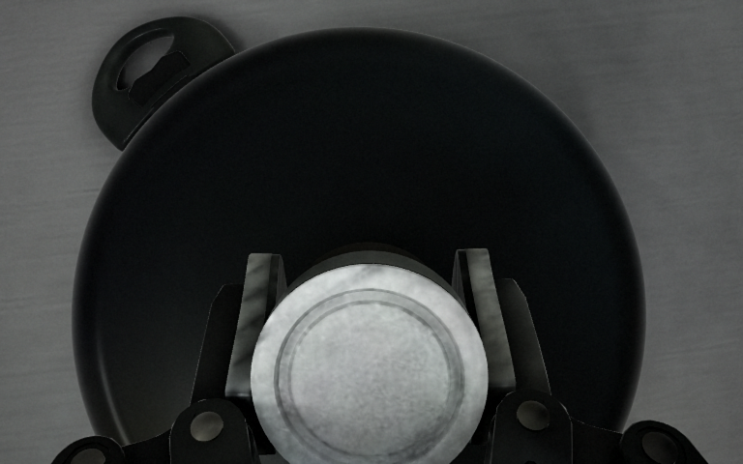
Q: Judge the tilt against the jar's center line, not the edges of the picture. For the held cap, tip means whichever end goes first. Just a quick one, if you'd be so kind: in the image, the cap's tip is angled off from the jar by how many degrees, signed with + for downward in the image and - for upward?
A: -11°
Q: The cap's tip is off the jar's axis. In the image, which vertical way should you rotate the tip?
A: Down
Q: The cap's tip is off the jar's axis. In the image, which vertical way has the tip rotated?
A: Up
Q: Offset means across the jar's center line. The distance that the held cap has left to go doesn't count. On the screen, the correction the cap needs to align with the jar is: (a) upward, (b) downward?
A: (a) upward
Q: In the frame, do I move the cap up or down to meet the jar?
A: up
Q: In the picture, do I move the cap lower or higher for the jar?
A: Move it higher in the picture.
